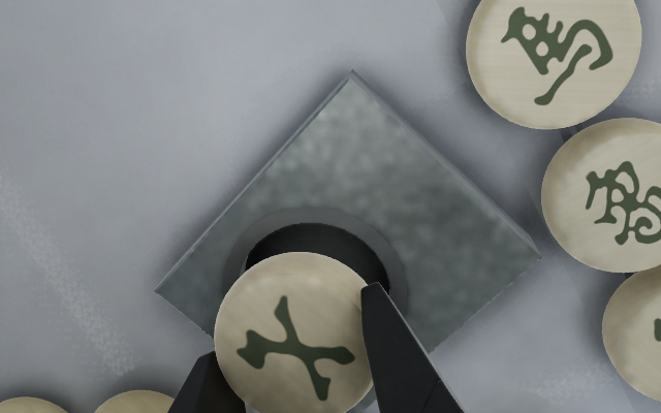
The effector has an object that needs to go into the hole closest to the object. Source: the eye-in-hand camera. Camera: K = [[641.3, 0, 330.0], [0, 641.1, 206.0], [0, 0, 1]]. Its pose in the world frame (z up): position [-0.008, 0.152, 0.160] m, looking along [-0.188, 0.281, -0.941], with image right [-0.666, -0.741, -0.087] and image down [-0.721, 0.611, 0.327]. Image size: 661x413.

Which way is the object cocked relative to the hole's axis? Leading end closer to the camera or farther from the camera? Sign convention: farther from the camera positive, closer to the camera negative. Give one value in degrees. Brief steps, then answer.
If it were straight, the object would be seen about 30° from end-on
It's seen about 27° from end-on
Its tail end leans 30 - 27 = 3° closer to the camera, so its leading end points farther from the camera
Answer: 3
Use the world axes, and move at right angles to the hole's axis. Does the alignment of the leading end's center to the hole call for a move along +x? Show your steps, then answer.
Move right ≈ 0.0 mm, along [-0.82, -0.57, 0.00]
Move farther from the camera ≈ 1.6 mm, along [-0.57, 0.82, 0.00]
x: 0.0 × -0.82 + 1.6 × -0.57 = -0.9 mm
Answer: No
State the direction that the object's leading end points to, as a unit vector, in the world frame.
[-0.11, 0.01, -0.99]
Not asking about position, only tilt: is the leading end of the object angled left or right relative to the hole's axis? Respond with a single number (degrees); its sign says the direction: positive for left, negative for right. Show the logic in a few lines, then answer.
Leading end at (306, 324)
10 mm back along its center line: (297, 344)
If it were straight, that would be at (300, 348)
The difference has a component of 4.1 px left
At about 4.76 px/mm, that's 4.1 / 4.76 = 0.9 mm
Its tail end leans asin(0.9 / 10) = 5° that way, so its leading end points right
Answer: -5
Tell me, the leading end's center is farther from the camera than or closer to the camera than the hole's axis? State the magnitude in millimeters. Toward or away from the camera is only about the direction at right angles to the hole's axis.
1.6 mm closer
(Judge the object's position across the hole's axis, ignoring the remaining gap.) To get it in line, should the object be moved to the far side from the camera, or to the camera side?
To the far side from the camera, 1.6 mm.
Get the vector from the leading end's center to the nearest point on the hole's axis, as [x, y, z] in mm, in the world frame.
[-1.0, 1.3, 0.0]
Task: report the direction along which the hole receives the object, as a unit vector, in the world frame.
[0.00, 0.00, -1.00]
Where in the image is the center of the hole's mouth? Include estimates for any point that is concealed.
(313, 294)
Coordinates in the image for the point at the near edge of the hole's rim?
(330, 225)
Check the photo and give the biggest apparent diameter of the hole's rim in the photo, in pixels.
153
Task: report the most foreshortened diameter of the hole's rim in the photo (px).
136
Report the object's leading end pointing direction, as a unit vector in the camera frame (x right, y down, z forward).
[0.15, -0.24, 0.96]
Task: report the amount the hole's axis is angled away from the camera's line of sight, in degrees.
28
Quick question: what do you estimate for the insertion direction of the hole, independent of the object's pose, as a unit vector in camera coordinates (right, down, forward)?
[0.09, -0.33, 0.94]
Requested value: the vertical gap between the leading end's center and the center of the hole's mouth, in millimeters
17.9
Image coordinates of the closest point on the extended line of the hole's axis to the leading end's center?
(304, 330)
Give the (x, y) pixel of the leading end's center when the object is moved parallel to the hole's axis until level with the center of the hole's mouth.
(315, 288)
